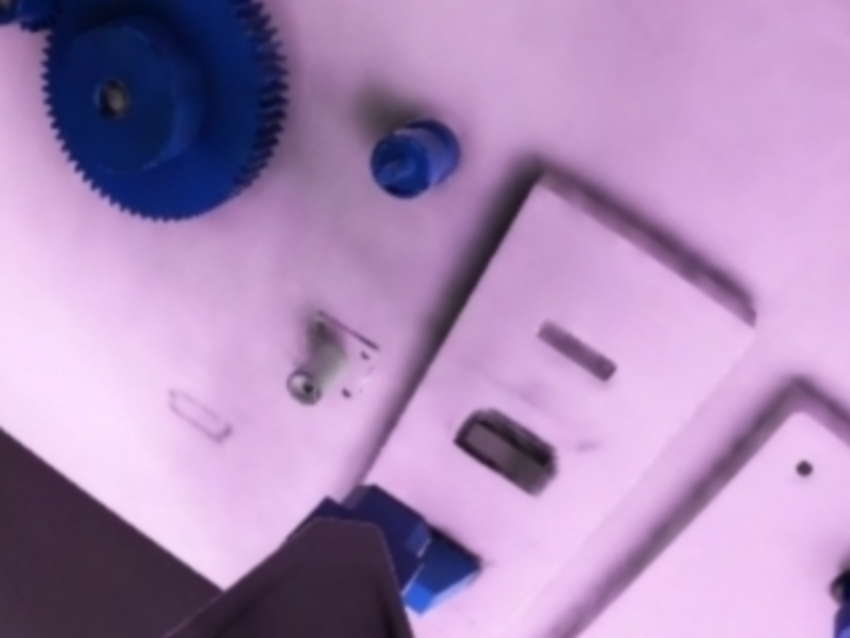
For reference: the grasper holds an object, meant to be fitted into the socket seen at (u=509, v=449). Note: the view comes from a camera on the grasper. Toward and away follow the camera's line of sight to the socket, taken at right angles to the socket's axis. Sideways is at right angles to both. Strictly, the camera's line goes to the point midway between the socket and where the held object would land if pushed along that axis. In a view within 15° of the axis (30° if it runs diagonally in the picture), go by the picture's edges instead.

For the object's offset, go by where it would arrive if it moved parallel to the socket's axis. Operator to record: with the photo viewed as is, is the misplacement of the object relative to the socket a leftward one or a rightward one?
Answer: Leftward
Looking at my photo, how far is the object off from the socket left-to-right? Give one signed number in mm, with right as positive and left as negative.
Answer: -13.0 mm
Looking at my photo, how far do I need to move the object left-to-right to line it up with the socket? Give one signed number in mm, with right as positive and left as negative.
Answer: +13.0 mm
